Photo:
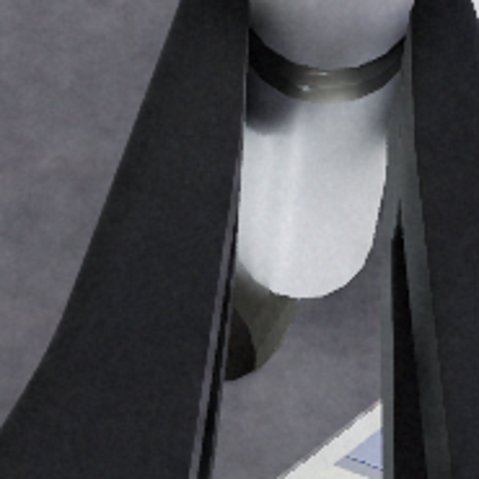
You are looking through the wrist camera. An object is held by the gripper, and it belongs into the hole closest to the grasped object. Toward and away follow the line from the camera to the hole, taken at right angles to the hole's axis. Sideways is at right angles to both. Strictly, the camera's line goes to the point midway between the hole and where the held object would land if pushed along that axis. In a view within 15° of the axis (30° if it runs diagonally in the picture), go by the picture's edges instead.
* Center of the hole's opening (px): (211, 295)
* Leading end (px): (303, 229)
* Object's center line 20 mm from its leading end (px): (312, 128)
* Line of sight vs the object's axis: 21.3°
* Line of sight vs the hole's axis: 16.4°
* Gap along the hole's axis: 21 mm
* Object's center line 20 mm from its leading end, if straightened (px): (348, 149)
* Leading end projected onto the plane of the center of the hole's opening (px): (264, 297)

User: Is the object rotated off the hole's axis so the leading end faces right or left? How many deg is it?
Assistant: 8.8° right

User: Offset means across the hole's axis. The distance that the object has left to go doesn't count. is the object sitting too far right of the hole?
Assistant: yes

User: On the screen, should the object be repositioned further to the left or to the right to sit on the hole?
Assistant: It should be repositioned further to the left.

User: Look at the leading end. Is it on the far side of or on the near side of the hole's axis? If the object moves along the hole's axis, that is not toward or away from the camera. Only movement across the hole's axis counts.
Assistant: Far side

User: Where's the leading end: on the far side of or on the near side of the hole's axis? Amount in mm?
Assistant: 2 mm to the far side
